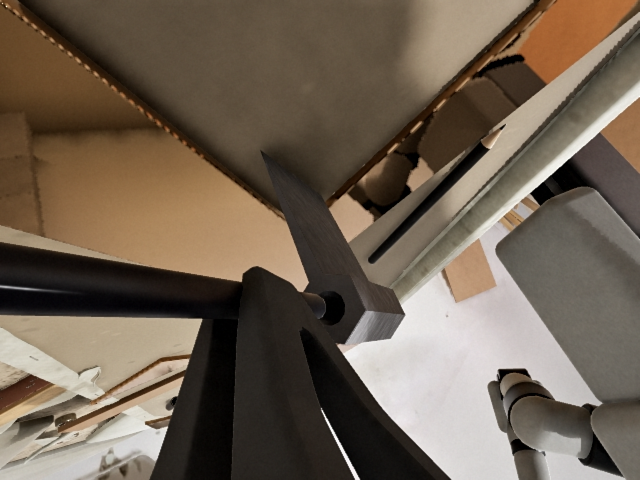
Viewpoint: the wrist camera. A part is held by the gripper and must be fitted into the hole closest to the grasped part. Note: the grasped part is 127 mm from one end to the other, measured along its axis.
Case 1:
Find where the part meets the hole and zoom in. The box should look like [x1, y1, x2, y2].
[290, 260, 390, 360]
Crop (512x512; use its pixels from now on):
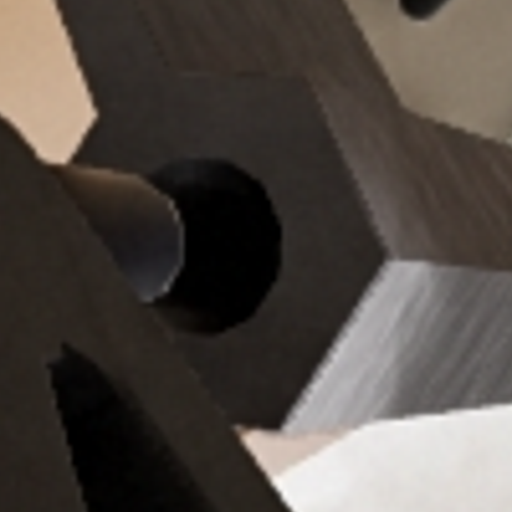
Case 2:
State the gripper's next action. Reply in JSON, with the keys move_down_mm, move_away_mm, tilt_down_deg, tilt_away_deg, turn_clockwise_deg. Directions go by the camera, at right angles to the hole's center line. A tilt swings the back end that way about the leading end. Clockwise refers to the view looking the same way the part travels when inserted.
{"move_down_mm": -0.3, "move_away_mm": 2.9, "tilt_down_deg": 0, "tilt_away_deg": 0, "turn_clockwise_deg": 0}
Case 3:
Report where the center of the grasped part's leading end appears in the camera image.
(134, 243)
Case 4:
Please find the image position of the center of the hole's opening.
(197, 245)
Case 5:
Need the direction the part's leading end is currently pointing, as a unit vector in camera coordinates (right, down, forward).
[0.41, 0.20, 0.89]
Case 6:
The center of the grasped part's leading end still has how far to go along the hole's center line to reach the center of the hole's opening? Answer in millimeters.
15.6 mm
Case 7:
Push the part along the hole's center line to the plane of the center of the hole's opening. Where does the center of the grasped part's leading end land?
(239, 254)
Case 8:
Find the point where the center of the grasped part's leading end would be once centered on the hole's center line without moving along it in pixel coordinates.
(88, 234)
